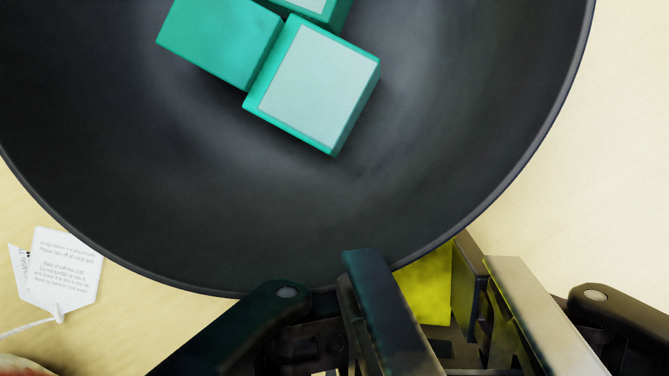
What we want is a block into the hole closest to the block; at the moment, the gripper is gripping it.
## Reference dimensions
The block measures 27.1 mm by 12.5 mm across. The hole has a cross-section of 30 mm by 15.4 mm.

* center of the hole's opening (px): [406, 344]
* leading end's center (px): [407, 316]
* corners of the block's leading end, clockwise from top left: [369, 306], [447, 314], [450, 327], [366, 319]
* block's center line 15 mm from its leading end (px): [410, 273]
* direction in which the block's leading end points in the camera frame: [-0.05, 0.99, 0.10]
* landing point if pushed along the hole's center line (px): [406, 337]
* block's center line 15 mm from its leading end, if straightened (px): [410, 273]
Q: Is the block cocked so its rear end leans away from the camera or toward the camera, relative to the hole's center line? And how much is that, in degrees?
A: toward, 1°
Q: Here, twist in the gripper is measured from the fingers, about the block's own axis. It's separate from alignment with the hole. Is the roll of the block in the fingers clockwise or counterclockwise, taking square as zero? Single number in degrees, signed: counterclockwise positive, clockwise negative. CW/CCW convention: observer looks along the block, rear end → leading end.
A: -10
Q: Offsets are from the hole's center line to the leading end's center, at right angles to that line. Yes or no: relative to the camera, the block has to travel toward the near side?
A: Yes
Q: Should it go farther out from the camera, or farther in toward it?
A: Farther in toward the camera, 6.0 mm.
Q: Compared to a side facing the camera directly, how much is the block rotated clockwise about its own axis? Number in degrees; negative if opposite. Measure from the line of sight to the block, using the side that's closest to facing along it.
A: -1
